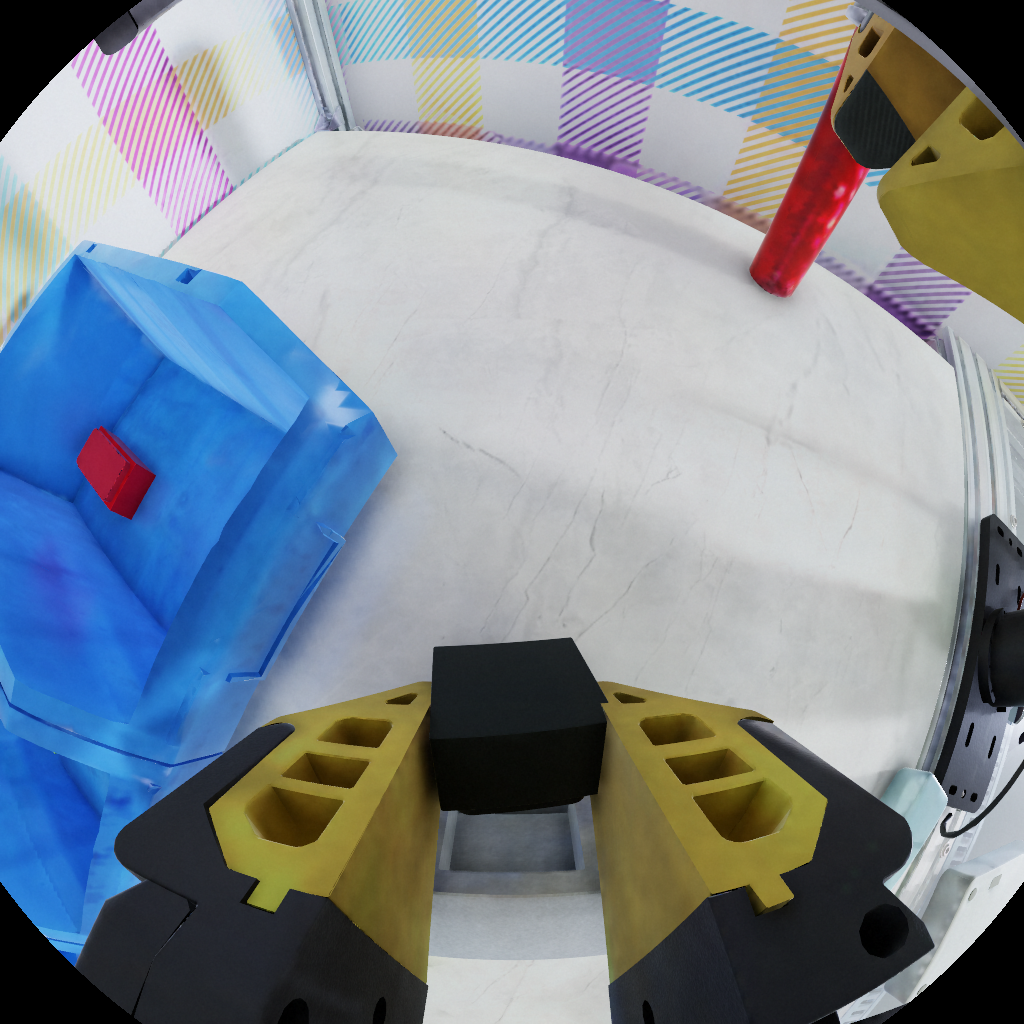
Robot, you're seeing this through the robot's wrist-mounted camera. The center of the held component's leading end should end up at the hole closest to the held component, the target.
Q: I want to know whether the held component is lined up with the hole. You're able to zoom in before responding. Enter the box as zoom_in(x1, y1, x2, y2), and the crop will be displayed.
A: zoom_in(340, 620, 670, 950)
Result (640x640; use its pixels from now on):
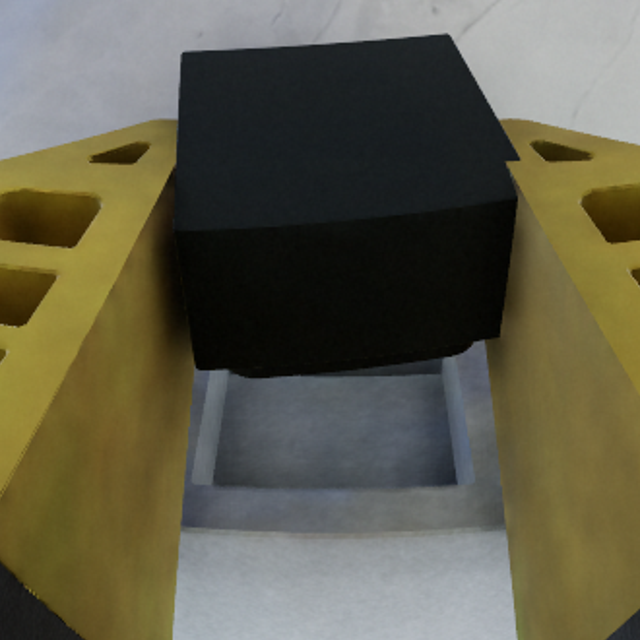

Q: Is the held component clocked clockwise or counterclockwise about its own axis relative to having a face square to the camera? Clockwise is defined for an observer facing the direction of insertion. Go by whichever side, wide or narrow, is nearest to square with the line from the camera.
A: Counterclockwise

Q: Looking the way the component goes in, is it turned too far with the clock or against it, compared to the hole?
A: Against it

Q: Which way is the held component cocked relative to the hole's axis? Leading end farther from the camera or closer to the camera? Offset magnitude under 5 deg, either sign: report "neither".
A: neither

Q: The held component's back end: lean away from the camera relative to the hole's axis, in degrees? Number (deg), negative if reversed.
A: -4

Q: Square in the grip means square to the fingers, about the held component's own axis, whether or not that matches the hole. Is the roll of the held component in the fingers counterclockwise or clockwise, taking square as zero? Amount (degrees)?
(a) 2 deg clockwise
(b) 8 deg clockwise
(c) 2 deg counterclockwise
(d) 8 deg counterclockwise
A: d

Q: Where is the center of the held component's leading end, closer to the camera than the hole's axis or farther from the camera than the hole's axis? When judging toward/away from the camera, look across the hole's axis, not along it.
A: Closer

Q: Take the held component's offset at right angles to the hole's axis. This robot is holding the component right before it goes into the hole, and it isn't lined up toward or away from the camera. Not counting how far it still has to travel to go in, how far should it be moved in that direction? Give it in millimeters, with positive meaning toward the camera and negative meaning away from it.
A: -1.9 mm
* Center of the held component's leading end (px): (337, 286)
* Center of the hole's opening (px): (333, 393)
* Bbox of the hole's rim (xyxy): [190, 309, 475, 483]
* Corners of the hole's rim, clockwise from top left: (221, 310), (447, 309), (475, 483), (190, 483)
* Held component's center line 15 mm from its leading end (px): (336, 189)
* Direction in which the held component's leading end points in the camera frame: [0.01, 0.98, 0.20]
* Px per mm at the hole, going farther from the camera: 5.4
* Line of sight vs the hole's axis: 41 deg

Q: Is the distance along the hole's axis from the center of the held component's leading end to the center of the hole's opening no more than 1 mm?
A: No
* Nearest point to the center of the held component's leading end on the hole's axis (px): (331, 276)
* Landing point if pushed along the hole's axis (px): (339, 403)
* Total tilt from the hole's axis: 4 deg
